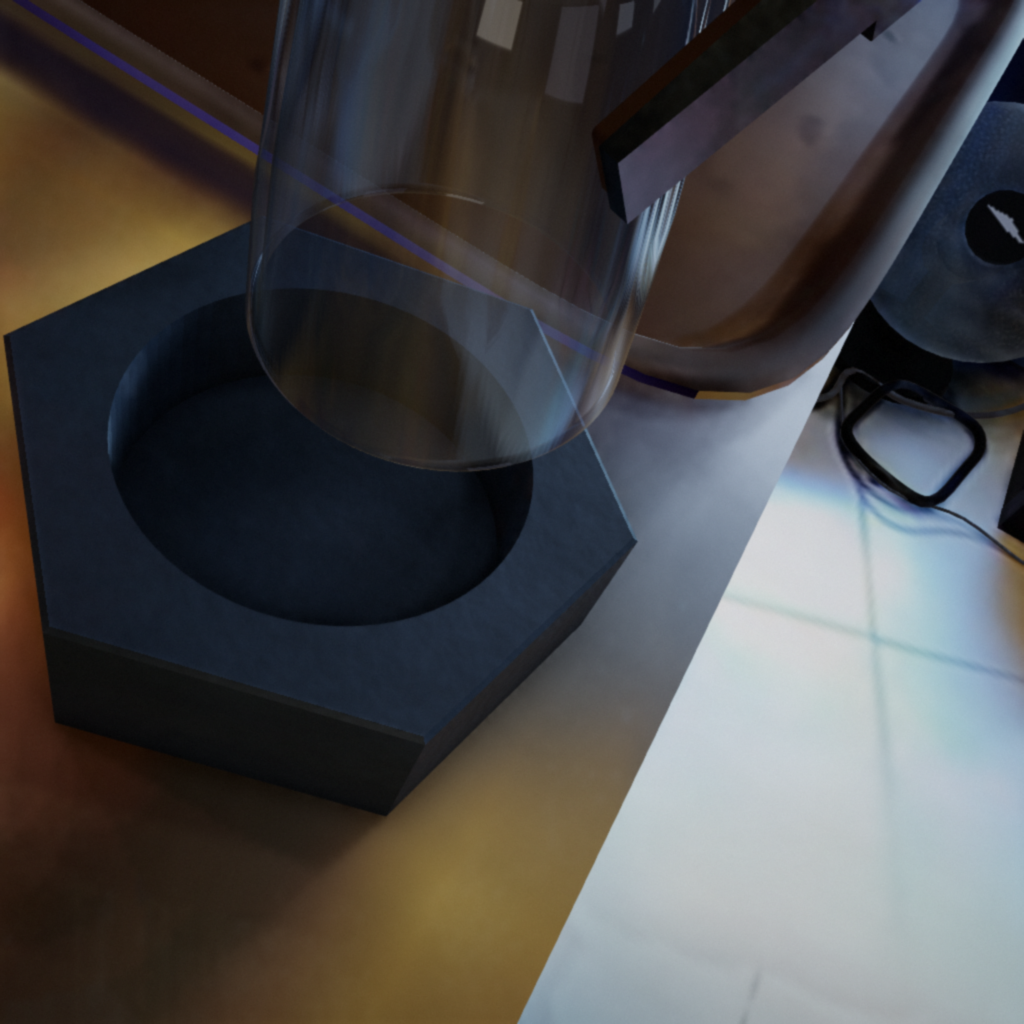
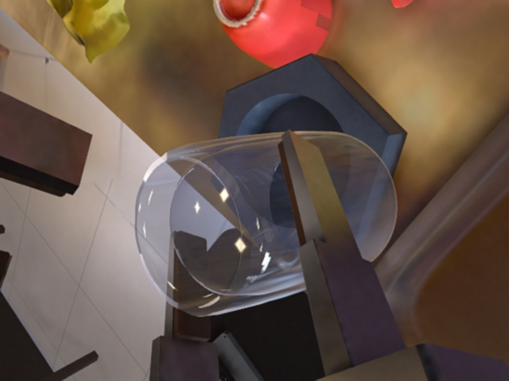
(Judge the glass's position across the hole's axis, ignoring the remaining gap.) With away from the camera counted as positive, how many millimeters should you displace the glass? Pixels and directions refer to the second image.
21.1 mm

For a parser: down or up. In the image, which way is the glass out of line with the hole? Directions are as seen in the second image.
down

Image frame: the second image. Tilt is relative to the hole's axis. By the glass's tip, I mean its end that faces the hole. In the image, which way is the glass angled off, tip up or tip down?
Tip down

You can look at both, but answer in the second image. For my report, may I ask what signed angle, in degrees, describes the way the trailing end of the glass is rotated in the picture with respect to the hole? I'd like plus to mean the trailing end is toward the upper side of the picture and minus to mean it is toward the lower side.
+5.4°

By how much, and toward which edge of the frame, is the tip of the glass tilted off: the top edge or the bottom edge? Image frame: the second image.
5.4° toward the bottom edge
